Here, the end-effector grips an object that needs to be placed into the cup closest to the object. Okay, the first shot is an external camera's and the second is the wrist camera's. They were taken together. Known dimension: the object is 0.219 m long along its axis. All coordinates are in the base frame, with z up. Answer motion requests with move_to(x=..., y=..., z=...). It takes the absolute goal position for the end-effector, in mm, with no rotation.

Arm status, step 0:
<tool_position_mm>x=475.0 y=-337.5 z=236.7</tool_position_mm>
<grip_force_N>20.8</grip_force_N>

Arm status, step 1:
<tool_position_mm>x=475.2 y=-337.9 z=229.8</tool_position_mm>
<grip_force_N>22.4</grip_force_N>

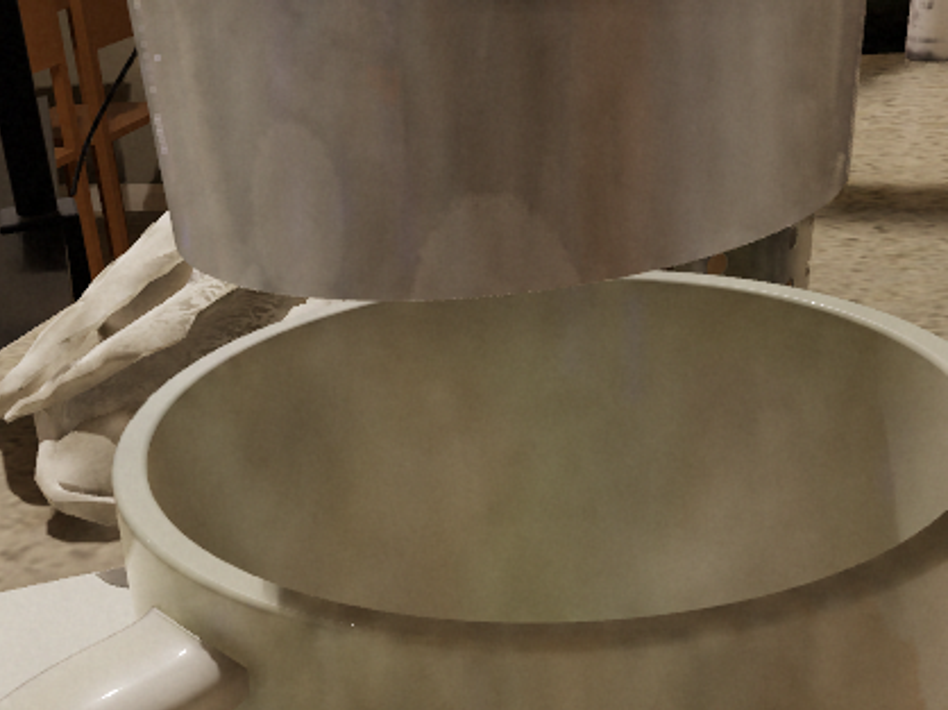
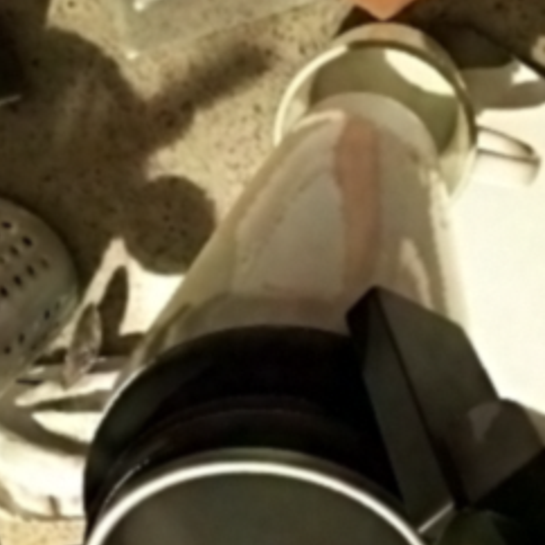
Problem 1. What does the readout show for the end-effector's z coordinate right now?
229.8
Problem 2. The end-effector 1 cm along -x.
move_to(x=465.2, y=-337.9, z=229.8)
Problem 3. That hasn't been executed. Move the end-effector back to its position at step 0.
move_to(x=475.0, y=-337.5, z=236.7)
